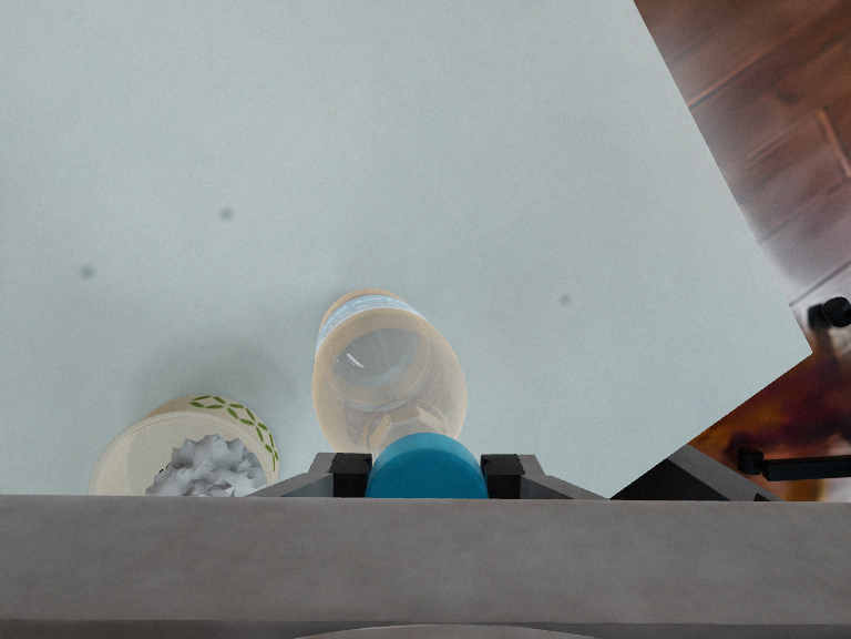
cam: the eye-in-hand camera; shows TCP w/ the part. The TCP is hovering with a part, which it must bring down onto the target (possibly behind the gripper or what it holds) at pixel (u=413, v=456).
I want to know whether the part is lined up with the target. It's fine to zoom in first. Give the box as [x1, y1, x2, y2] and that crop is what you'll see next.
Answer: [330, 340, 520, 530]
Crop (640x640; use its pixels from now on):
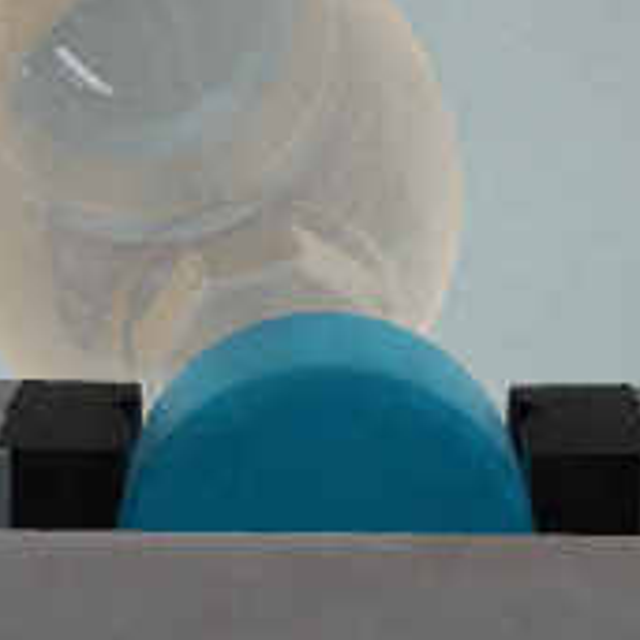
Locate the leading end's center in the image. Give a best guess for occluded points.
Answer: (323, 494)
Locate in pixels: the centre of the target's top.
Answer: (280, 392)
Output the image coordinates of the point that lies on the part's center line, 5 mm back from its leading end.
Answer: (324, 520)
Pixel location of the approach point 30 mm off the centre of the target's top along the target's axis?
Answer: (333, 537)
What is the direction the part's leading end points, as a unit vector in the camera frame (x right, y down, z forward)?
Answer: [-0.01, -0.12, 0.99]
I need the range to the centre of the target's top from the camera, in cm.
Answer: 18.3 cm
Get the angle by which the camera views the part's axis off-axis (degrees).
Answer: 23
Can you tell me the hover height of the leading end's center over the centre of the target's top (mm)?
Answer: 22.2
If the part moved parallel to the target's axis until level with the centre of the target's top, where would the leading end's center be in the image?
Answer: (285, 391)
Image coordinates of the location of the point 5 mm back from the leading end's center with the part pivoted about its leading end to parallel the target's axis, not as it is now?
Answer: (333, 521)
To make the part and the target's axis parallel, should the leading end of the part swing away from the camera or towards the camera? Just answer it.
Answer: towards
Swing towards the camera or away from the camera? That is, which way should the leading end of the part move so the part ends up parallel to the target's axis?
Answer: towards
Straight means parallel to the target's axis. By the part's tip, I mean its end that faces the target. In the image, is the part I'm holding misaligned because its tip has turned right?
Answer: Yes
